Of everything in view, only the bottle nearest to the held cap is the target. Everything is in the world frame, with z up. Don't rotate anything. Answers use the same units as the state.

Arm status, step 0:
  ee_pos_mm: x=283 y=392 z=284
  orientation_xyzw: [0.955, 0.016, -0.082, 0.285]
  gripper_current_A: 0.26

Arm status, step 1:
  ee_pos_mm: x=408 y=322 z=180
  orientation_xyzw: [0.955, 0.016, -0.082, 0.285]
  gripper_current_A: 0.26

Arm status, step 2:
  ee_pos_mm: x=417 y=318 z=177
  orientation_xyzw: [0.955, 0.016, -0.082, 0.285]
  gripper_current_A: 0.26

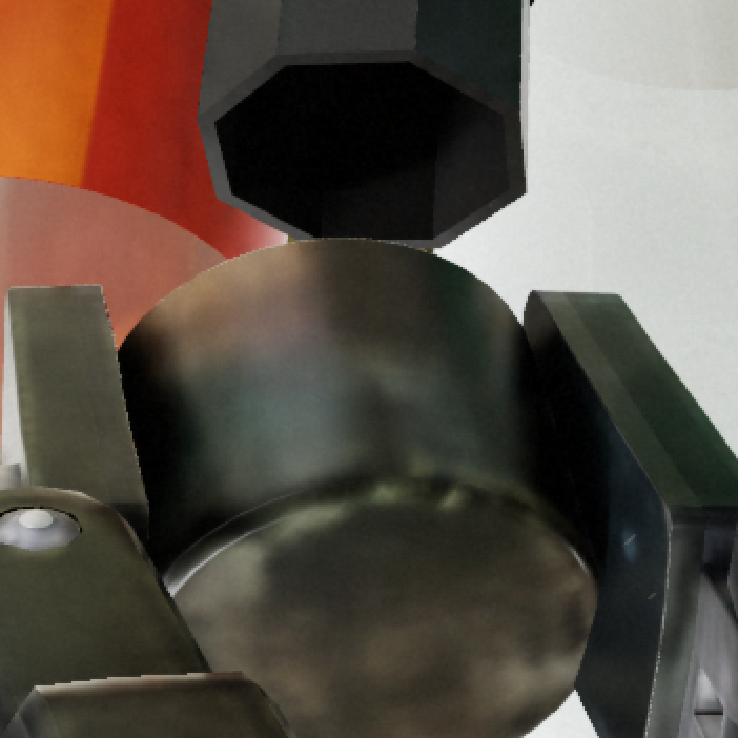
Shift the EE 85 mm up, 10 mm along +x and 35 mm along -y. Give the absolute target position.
x=427 y=283 z=262
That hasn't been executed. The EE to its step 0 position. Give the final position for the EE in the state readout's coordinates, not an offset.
x=283 y=392 z=284
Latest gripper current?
0.26 A
